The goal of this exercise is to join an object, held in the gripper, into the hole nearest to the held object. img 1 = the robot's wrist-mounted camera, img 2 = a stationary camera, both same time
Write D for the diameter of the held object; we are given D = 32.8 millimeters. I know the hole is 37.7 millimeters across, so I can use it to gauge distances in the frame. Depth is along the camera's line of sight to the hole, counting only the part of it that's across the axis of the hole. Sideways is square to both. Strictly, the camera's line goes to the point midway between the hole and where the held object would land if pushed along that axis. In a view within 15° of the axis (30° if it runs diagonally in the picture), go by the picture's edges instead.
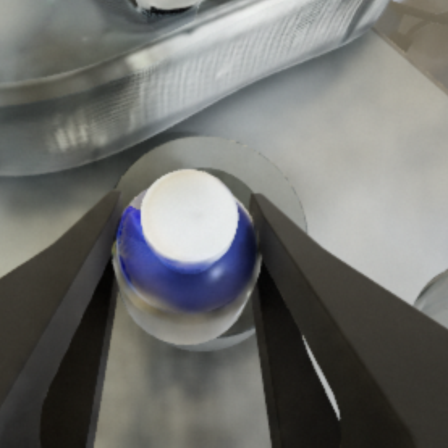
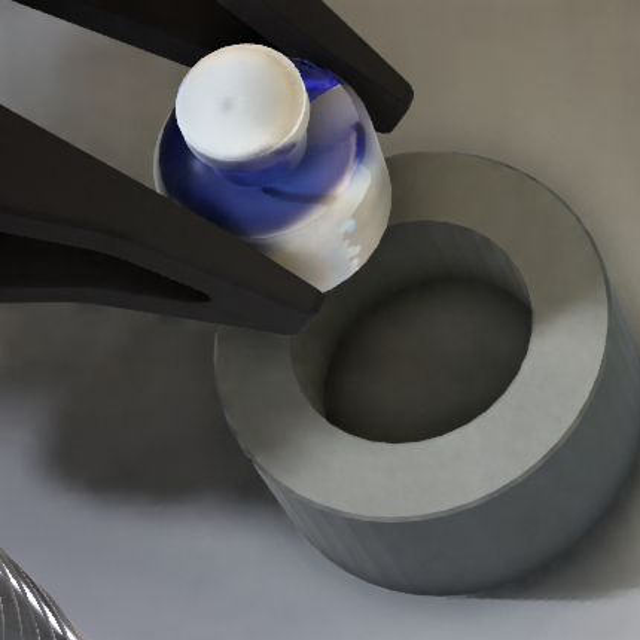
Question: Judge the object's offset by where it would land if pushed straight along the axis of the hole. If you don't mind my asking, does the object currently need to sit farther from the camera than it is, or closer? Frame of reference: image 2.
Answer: closer
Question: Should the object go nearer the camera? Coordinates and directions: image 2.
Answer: Yes
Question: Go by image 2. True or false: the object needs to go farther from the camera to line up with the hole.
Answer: False
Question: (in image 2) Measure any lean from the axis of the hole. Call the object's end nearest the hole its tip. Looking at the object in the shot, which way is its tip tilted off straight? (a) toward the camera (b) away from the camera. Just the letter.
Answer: b
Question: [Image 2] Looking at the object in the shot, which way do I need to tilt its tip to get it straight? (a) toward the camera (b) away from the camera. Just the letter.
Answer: a
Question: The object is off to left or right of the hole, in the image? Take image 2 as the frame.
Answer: Left
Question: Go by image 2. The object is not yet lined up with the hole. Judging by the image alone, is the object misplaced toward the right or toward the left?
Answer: Toward the left
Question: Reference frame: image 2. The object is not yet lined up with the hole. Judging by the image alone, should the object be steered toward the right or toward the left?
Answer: Toward the right
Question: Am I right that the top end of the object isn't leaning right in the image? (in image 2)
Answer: No
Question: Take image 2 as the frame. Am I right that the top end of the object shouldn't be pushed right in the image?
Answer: Yes
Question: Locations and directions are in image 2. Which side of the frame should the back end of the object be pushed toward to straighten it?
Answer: Left
